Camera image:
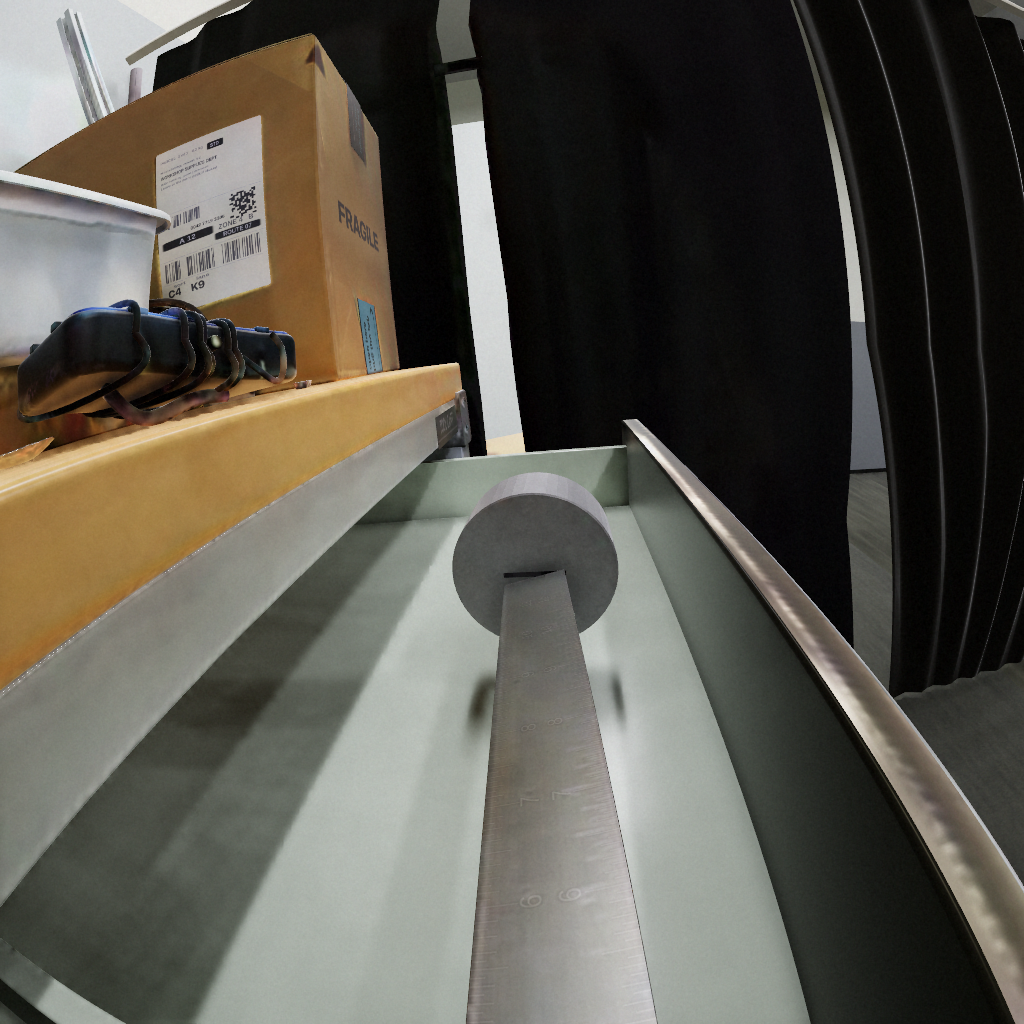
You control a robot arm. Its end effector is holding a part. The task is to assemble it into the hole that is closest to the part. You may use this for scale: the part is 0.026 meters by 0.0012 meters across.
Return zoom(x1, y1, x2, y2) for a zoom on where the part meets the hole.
zoom(430, 540, 630, 740)
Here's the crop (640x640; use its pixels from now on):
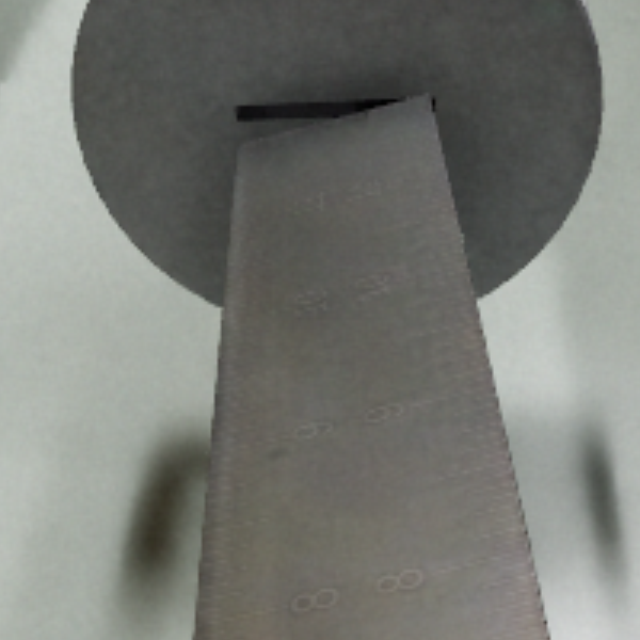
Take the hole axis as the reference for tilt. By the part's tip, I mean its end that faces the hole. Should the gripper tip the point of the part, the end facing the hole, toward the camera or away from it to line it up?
Toward the camera
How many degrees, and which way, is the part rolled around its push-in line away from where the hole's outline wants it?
11° counterclockwise.
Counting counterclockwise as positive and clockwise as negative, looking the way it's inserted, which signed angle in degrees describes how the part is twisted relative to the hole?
11°
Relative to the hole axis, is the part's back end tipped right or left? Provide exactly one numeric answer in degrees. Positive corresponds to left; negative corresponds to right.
-4
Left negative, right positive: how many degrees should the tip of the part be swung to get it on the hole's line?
4°
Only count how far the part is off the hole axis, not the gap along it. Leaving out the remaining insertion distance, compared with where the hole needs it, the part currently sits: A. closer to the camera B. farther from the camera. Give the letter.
A
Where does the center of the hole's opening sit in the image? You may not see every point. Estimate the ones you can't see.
[335, 109]
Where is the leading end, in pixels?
[333, 122]
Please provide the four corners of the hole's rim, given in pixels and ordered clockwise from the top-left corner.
[234, 105], [435, 96], [435, 112], [236, 121]
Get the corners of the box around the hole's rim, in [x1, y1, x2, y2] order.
[234, 96, 435, 121]
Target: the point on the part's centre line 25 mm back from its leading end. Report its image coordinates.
[338, 197]
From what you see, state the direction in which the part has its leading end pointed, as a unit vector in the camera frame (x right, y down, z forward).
[0.02, -0.23, 0.97]
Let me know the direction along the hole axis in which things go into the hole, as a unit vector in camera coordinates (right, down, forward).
[0.09, -0.31, 0.95]
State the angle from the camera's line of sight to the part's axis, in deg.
21
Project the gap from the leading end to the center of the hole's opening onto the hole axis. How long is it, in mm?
8.7 mm
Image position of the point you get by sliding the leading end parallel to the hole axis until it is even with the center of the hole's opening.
[336, 95]
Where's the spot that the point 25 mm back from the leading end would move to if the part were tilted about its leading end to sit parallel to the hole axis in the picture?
[322, 213]
